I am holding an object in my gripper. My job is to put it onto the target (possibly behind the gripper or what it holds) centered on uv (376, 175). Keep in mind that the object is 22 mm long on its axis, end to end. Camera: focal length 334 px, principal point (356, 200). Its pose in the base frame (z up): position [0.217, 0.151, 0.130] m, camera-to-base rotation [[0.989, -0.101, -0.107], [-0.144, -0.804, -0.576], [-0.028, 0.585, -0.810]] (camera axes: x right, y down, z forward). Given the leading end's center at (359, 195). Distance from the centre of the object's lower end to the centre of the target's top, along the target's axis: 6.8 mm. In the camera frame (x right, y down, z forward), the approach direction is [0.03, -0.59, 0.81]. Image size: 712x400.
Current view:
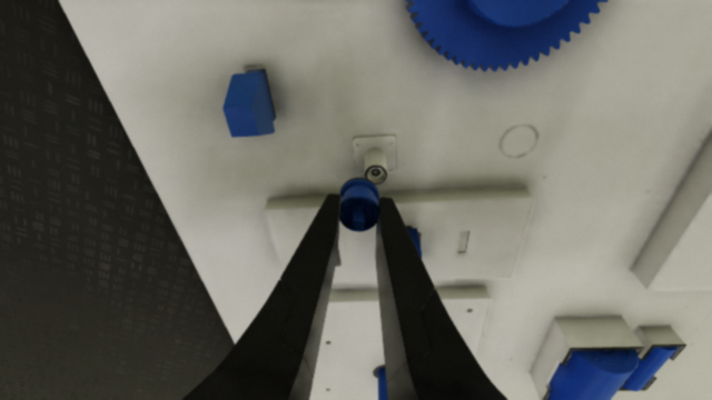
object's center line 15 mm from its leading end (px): (358, 214)
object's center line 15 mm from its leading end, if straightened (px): (358, 221)
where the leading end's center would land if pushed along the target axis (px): (359, 185)
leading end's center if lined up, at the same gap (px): (376, 185)

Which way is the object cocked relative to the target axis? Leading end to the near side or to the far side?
far side

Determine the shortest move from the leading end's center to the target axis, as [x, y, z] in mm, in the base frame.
[6.8, 3.7, 0.0]

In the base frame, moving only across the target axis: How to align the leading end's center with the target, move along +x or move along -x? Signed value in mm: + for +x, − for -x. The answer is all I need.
7

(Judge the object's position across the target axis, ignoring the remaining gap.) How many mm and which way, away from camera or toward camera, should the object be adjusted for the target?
4 mm toward the camera.

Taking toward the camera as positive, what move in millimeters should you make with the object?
4 mm

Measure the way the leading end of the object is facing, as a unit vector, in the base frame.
[-0.04, -0.18, -0.98]
